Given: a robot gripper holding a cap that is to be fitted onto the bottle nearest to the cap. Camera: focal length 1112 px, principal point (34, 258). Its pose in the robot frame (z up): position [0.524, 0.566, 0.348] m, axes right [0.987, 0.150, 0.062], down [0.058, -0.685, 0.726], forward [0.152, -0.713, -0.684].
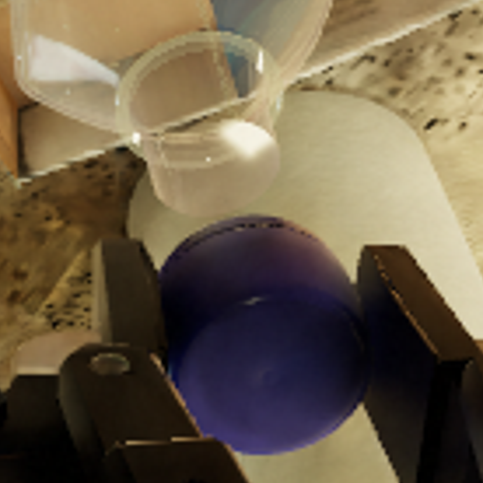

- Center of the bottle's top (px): (215, 170)
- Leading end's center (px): (246, 298)
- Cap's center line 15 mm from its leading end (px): (262, 351)
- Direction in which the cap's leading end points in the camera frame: [0.01, -0.48, 0.88]
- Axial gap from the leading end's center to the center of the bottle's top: 32.8 mm
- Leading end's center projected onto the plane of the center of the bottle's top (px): (210, 157)
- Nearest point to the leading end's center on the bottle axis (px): (252, 311)
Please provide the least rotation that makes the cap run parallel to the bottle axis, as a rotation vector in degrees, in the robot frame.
[17, 7, 0]
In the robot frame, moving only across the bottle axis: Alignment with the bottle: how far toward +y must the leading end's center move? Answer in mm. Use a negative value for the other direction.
-3.0
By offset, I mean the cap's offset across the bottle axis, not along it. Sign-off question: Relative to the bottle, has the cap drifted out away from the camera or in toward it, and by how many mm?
In toward the camera, 3.5 mm
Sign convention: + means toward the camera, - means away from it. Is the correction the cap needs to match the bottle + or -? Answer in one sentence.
The correction is -.
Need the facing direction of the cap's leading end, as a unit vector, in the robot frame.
[0.12, -0.30, -0.95]
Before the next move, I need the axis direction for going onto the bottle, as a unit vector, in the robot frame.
[0.00, 0.00, -1.00]
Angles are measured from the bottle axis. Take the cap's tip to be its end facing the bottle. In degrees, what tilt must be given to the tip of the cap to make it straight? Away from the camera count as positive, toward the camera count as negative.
-18.5°
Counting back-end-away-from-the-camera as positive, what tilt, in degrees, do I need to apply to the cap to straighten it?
18.5 degrees
